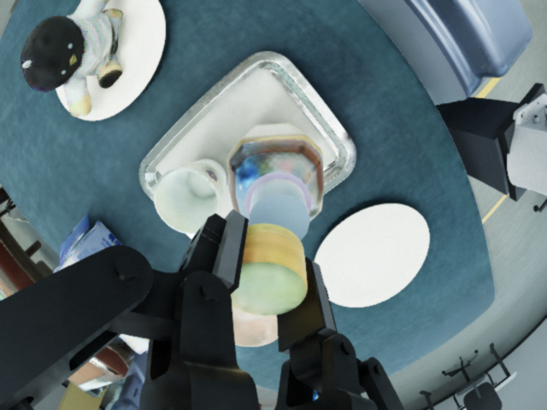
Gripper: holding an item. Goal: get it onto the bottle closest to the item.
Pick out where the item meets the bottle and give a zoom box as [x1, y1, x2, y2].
[170, 160, 330, 320]
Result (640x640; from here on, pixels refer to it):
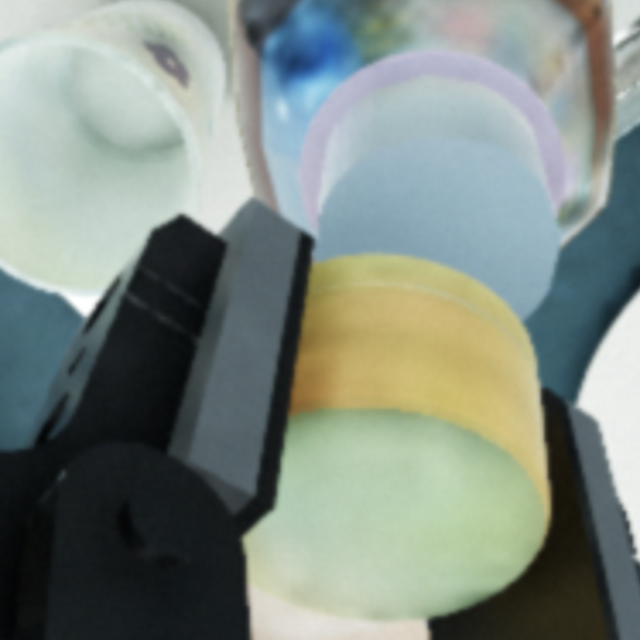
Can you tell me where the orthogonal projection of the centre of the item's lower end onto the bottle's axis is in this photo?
(441,299)
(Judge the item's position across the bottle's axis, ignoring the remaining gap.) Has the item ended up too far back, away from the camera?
Yes
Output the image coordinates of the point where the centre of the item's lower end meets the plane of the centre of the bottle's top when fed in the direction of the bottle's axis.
(383,324)
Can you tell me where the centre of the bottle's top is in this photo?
(438,250)
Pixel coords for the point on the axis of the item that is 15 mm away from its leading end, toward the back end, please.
(373,485)
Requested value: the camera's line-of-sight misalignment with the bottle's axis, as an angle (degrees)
28
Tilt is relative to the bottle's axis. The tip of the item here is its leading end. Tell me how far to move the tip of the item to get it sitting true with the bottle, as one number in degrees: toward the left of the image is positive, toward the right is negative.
2°
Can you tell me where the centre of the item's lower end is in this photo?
(381,377)
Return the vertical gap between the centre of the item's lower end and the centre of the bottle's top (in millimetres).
10.3
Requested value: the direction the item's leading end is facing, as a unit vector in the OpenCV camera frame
[0.02, -0.50, 0.86]
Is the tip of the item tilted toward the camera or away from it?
toward
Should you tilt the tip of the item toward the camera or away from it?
away
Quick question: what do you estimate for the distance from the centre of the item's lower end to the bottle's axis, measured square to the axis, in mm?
11.3
